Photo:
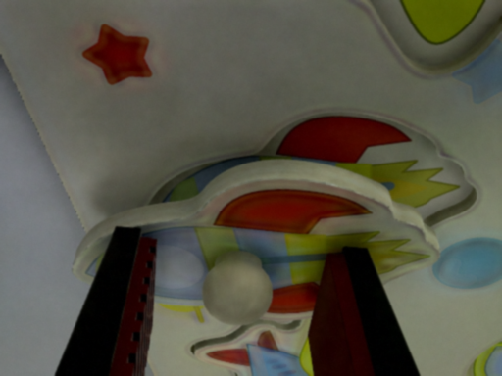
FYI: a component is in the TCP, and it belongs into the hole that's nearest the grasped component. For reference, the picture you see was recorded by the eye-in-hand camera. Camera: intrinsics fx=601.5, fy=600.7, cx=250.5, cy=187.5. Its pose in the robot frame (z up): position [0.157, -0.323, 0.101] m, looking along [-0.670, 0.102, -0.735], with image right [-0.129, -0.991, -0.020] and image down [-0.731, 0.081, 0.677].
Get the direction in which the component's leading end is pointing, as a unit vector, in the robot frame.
[0.11, -0.01, -0.99]
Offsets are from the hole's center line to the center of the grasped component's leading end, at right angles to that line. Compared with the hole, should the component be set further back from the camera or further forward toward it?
Further back
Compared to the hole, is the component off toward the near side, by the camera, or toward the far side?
Toward the near side, 4.2 mm.
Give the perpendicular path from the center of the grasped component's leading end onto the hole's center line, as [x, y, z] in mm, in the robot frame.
[-5.0, -11.1, 0.0]
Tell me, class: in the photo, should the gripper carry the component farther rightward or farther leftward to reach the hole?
It should carry it farther rightward.
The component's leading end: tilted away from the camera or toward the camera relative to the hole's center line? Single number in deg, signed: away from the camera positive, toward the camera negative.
-6
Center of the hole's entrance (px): (309, 204)
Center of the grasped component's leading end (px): (254, 242)
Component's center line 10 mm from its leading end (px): (254, 286)
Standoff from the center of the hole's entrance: 14.6 mm
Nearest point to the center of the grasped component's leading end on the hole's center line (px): (312, 255)
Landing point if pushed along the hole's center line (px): (255, 191)
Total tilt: 6 degrees
